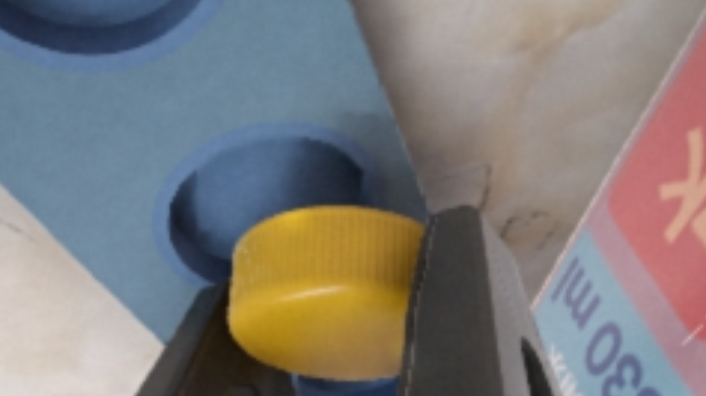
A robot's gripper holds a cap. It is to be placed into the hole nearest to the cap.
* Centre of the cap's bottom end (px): (343, 267)
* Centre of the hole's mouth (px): (272, 221)
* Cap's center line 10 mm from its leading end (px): (340, 335)
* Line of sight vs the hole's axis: 43°
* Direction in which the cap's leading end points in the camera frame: [0.08, -0.89, 0.44]
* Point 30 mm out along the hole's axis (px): (308, 381)
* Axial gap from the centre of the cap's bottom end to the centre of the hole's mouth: 15.8 mm
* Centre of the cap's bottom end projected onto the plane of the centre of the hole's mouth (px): (320, 191)
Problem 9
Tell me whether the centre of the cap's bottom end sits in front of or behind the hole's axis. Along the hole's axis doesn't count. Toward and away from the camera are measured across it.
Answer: In front
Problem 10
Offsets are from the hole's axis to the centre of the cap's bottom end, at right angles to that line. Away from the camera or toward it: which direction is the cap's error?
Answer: Toward the camera.
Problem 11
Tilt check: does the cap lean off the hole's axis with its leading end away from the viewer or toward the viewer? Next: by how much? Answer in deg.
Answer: 12° toward
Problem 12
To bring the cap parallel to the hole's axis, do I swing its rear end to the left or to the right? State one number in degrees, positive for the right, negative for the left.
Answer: 17
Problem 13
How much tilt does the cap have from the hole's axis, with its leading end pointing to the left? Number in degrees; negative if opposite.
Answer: -17
